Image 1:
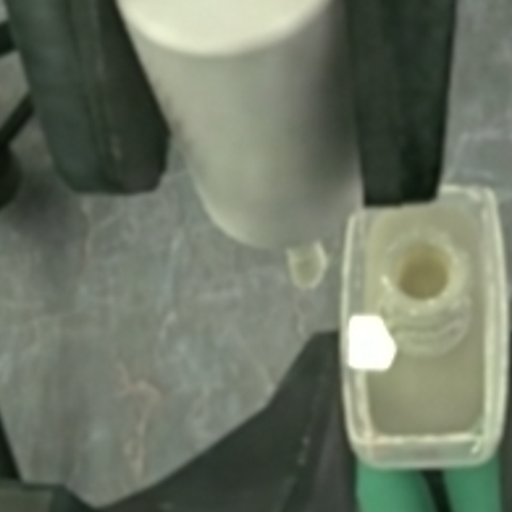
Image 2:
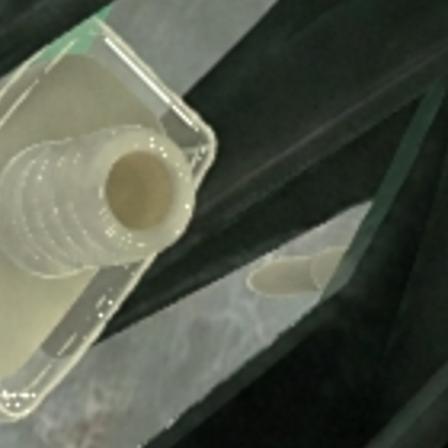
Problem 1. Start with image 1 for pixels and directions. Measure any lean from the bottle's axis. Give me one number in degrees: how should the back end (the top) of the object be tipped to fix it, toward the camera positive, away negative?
+3°
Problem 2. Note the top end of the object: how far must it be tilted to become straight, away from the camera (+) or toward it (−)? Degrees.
-3°
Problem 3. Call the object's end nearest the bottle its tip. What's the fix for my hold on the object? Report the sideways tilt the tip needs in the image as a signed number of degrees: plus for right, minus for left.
3°
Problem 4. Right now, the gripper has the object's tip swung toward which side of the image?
Left
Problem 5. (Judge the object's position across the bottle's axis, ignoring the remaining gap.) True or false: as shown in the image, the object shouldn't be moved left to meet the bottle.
True
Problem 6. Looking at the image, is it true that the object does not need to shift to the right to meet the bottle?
No
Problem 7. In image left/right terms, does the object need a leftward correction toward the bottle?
No
